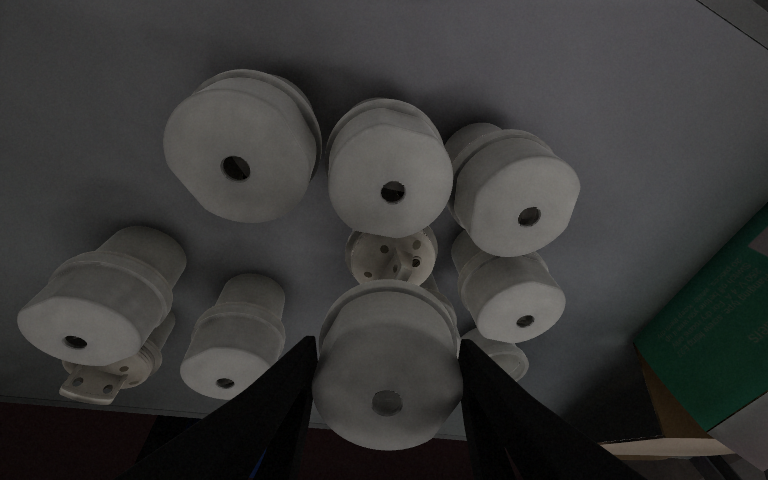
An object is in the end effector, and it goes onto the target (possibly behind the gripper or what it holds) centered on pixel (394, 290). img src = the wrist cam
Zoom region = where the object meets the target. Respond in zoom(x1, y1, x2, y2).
zoom(270, 220, 510, 460)
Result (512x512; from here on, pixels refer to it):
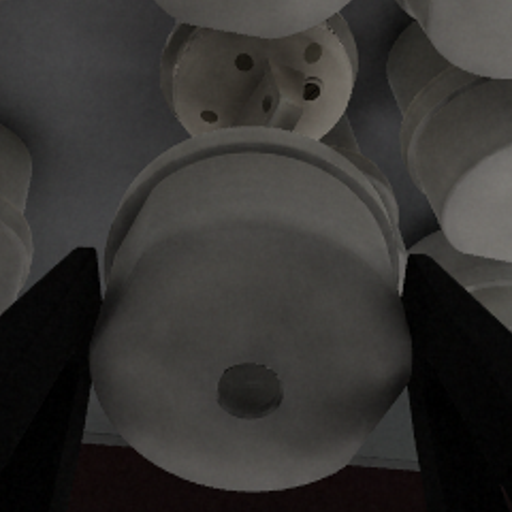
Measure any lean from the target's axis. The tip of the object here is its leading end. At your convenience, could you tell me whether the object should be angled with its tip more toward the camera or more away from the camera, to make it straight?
Toward
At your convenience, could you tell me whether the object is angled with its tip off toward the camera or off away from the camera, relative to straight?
Away
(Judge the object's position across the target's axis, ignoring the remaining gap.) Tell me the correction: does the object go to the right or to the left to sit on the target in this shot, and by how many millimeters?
To the right, 6.0 millimeters
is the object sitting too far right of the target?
no
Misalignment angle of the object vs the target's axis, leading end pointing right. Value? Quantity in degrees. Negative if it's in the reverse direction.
4
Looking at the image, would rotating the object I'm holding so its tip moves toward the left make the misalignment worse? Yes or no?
No
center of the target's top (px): (265, 149)
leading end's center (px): (251, 256)
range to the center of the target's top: 14.6 cm
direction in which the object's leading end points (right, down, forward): [0.02, -0.28, 0.96]
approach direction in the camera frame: [-0.10, -0.56, 0.82]
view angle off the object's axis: 34°
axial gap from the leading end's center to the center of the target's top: 26.8 mm
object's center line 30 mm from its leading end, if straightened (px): (274, 429)
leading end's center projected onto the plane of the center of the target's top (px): (237, 152)
